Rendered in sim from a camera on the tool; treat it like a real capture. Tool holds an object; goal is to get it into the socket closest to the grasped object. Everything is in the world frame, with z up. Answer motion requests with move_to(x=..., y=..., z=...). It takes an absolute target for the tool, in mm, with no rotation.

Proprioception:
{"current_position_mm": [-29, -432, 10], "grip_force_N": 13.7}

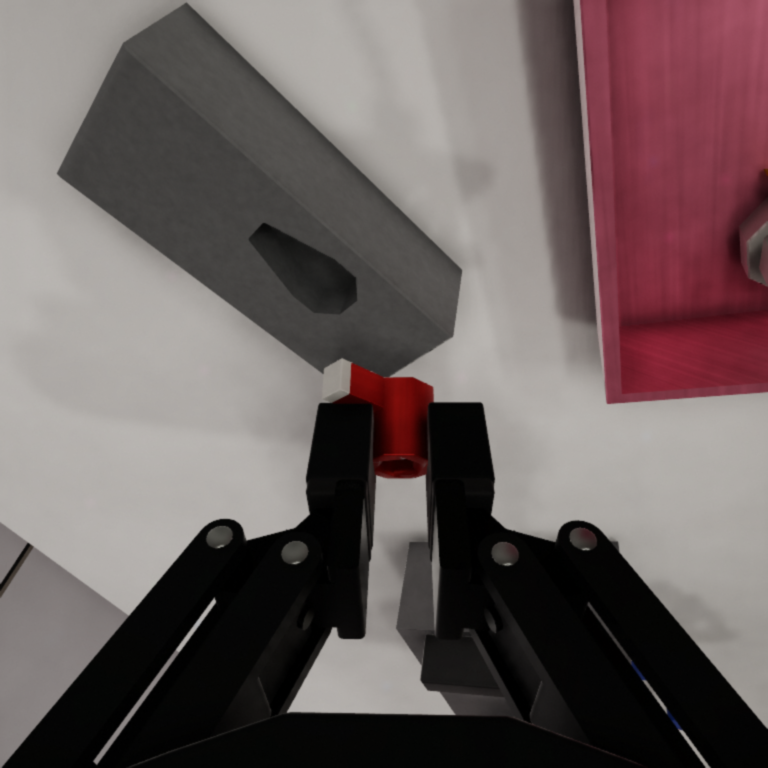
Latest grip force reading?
13.7 N
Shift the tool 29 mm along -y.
move_to(x=-29, y=-461, z=10)
